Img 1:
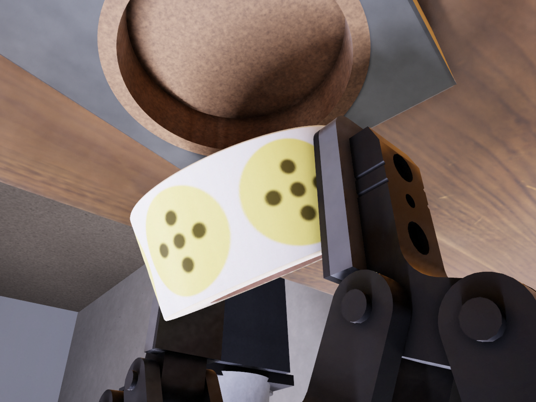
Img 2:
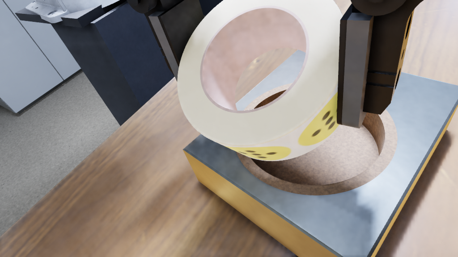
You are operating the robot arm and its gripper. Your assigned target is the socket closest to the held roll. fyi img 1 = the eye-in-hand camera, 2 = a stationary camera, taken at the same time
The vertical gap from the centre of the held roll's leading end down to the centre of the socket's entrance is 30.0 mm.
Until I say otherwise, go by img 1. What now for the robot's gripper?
Swing the held roll's rear end 22° to the left and 21° nearer to the camera, pivoting on its leading end. Move the held roll 14.8 mm nearer to the camera. Then slide it straight in.

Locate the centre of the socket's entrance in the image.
(237, 72)

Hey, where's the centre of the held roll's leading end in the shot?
(241, 183)

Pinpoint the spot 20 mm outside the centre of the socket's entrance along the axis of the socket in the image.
(236, 120)

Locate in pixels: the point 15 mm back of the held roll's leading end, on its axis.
(261, 232)

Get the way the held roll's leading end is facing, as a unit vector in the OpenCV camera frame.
[-0.38, -0.90, 0.20]

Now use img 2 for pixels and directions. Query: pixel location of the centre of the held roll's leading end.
(275, 88)

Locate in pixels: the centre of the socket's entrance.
(308, 127)

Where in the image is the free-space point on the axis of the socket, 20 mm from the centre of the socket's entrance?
(308, 97)

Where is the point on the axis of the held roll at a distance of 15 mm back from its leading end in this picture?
(262, 73)

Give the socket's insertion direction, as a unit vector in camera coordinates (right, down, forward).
[0.20, 0.69, 0.69]

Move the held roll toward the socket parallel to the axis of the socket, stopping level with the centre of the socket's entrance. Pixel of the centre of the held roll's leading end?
(280, 135)

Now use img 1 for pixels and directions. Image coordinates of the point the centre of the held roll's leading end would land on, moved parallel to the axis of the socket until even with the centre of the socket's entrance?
(242, 110)

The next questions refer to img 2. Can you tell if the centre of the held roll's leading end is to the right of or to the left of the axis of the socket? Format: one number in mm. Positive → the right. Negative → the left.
-14.1

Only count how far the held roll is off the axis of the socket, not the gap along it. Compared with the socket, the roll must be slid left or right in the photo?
Right

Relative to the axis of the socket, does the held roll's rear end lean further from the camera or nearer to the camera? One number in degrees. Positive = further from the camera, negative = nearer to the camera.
-26

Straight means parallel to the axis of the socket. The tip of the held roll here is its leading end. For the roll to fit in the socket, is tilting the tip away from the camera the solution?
No

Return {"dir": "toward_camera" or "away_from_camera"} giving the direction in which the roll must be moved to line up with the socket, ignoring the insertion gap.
{"dir": "away_from_camera"}
